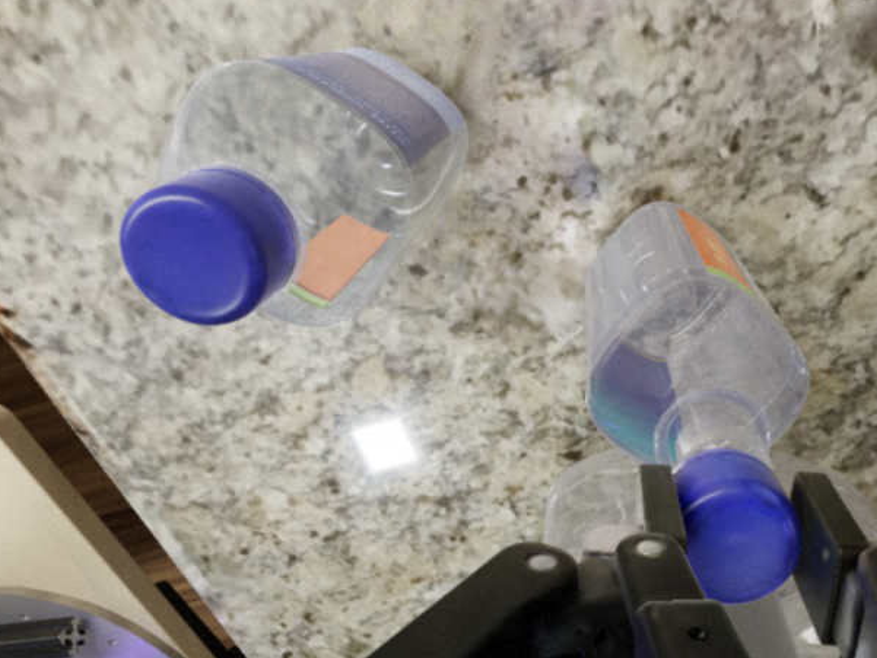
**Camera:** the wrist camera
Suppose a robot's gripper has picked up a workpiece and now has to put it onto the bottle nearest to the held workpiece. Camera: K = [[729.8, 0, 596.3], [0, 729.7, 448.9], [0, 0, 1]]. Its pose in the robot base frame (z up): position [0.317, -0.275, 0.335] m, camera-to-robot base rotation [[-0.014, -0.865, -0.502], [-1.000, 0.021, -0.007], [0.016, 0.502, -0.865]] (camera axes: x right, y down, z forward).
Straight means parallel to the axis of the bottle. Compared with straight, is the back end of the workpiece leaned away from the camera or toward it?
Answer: Toward the camera

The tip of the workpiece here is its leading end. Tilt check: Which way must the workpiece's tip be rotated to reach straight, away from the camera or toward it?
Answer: The tip must be rotated 12° toward the camera.

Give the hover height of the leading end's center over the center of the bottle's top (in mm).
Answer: 12

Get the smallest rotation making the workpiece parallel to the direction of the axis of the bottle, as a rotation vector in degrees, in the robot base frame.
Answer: [1, -12, 0]

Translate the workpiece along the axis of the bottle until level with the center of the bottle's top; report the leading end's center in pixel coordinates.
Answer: (712, 481)

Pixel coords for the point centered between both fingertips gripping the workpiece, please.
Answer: (725, 507)

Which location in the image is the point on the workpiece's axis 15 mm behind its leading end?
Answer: (729, 532)

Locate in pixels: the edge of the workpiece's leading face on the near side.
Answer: (702, 450)

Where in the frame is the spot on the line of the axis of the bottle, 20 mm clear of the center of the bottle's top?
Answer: (738, 523)

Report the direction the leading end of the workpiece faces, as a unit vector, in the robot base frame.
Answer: [-0.22, -0.02, -0.98]

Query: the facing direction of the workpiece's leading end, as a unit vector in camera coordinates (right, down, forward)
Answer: [0.01, -0.30, 0.95]

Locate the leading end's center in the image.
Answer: (719, 507)

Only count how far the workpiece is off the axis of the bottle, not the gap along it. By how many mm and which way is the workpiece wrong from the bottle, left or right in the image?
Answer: 3 mm left

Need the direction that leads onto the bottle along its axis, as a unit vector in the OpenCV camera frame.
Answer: [-0.02, -0.50, 0.86]

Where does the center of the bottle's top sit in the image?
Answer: (724, 477)

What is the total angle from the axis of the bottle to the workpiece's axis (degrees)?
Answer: 13
